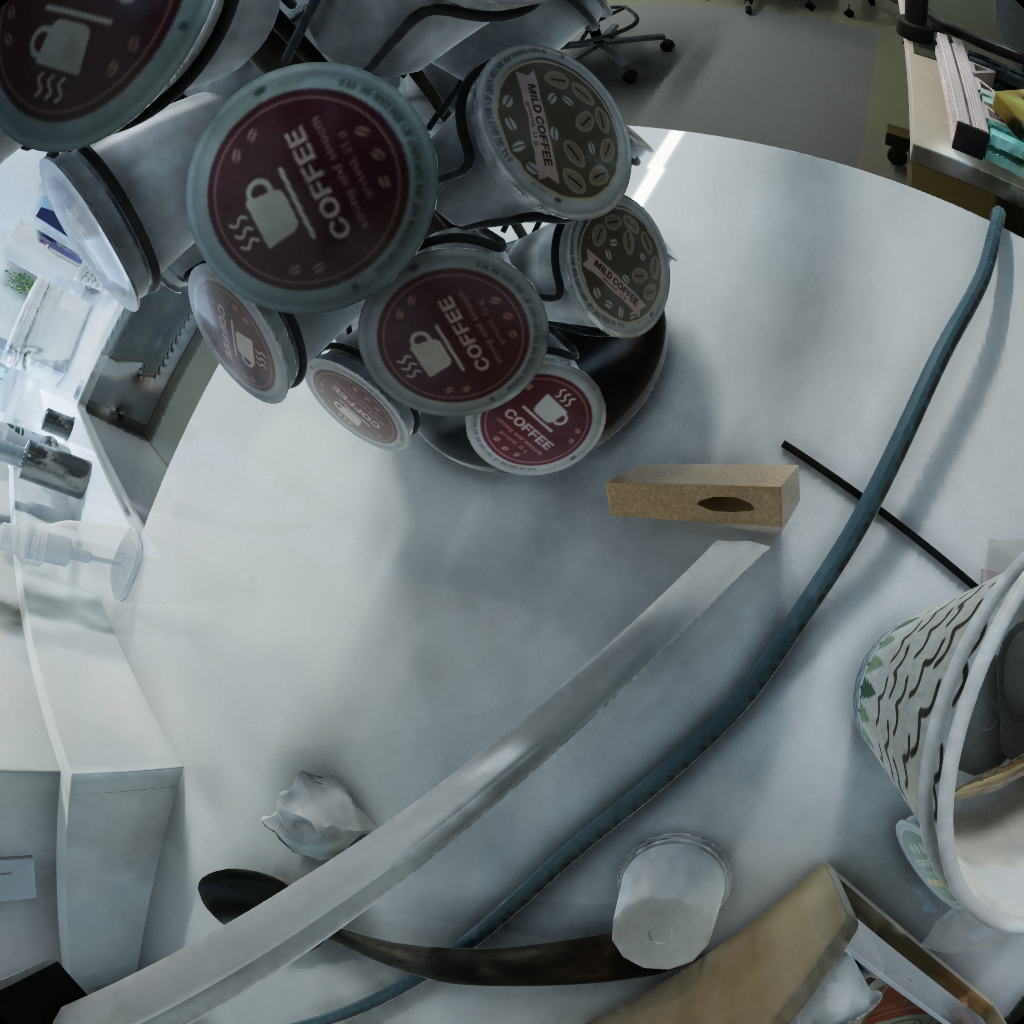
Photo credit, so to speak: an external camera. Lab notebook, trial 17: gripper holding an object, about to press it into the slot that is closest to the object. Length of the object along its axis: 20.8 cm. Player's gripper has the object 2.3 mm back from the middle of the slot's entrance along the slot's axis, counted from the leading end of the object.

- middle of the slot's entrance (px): (725, 504)
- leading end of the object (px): (743, 542)
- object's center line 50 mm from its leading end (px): (677, 625)
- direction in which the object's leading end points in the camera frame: [0.64, -0.27, 0.72]
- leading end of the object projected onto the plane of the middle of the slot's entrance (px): (745, 539)
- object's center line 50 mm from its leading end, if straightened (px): (663, 630)
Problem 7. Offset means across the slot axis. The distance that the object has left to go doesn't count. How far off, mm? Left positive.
-8.3 mm
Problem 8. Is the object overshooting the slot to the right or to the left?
right
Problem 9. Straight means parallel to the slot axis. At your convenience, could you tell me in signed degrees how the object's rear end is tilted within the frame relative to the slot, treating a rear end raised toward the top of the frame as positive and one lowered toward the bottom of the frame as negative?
+3.0°
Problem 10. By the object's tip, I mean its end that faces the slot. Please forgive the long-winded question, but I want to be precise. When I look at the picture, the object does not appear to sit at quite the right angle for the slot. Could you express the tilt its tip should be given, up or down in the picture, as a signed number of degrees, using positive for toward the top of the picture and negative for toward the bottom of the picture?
+3.0°
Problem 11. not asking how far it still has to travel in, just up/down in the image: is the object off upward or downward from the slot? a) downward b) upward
a
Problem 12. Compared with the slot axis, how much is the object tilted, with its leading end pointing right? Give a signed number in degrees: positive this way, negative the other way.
-2.9
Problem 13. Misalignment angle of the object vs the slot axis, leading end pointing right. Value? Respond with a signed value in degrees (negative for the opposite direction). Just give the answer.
-2.9
